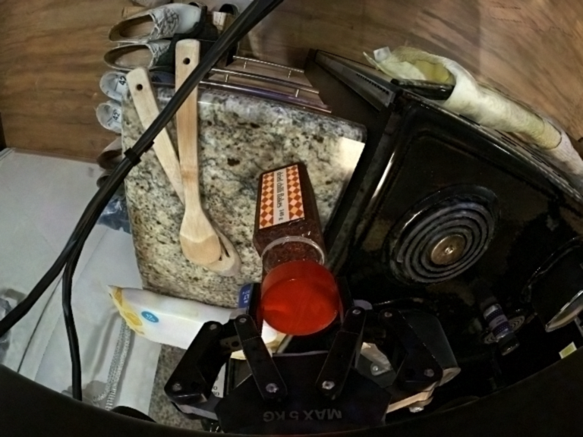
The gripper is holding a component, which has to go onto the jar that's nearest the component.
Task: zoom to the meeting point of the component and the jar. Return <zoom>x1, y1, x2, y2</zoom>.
<zoom>230, 180, 380, 330</zoom>
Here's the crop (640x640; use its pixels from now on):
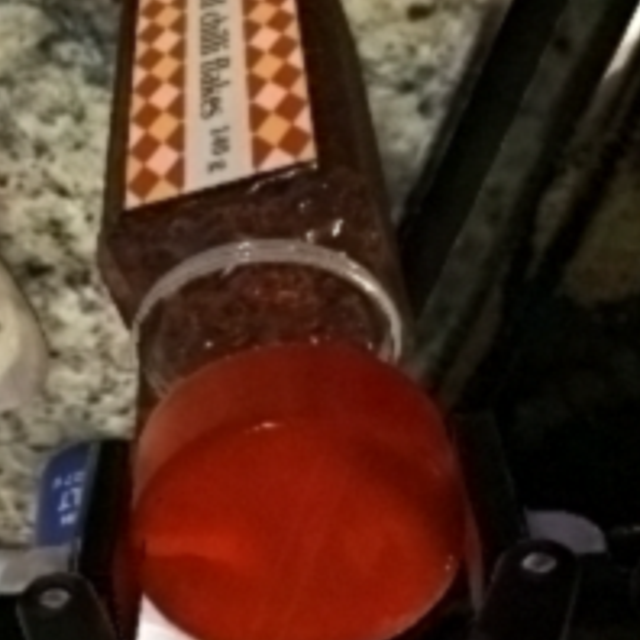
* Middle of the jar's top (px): (271, 432)
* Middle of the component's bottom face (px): (293, 473)
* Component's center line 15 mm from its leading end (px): (296, 527)
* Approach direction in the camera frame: [-0.05, -0.62, 0.79]
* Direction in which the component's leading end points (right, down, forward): [-0.02, -0.37, 0.93]
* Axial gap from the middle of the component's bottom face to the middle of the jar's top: 11.6 mm
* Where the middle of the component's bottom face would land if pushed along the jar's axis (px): (289, 423)

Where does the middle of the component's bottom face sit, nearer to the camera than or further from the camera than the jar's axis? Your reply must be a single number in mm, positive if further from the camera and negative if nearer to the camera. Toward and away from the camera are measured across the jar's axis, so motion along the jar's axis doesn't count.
-2.2

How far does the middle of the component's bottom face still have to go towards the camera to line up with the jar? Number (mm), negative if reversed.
-2.2

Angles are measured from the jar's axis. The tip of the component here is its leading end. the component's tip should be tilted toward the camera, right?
yes
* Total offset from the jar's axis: 4.0 mm
